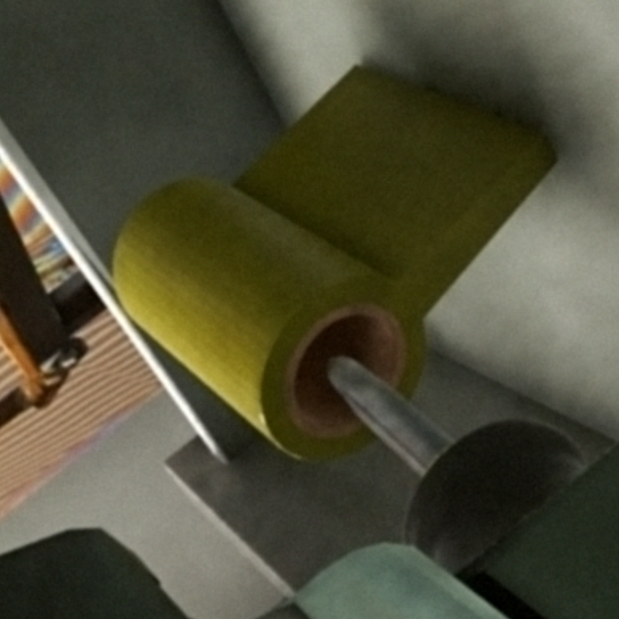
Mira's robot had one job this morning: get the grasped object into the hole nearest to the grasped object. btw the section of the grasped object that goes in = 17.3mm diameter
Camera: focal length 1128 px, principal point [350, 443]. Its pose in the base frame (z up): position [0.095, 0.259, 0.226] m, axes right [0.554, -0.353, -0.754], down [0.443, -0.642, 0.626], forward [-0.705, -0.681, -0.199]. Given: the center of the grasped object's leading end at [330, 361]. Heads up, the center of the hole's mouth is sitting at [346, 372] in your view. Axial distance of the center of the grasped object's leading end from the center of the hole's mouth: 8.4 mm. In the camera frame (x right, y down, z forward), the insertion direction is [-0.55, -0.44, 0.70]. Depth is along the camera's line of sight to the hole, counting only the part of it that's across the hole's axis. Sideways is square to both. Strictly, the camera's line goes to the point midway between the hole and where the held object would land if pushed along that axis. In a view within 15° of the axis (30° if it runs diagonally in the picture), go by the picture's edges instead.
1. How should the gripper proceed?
Tilt the grasped object's tail end 4° up in the image and 5° away from the camera, pivoting on its leading end. Move the grasped object 1.17 cm away from the camera. Then push it straight in.
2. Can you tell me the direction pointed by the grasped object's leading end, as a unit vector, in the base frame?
[-0.99, -0.06, -0.10]
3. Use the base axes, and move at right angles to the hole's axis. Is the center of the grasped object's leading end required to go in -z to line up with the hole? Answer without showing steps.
Yes
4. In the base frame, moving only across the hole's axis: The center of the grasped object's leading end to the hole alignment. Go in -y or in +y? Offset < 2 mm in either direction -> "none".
-y
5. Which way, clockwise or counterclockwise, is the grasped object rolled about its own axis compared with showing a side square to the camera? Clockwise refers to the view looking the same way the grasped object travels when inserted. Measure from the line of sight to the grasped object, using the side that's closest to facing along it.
Clockwise
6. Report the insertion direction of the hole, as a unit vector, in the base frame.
[-1.00, 0.00, 0.00]
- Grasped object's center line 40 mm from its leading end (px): [477, 498]
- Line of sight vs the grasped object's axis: 37°
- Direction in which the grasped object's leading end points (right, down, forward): [-0.45, -0.46, 0.76]
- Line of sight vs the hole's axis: 43°
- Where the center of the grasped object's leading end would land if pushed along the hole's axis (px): [300, 339]
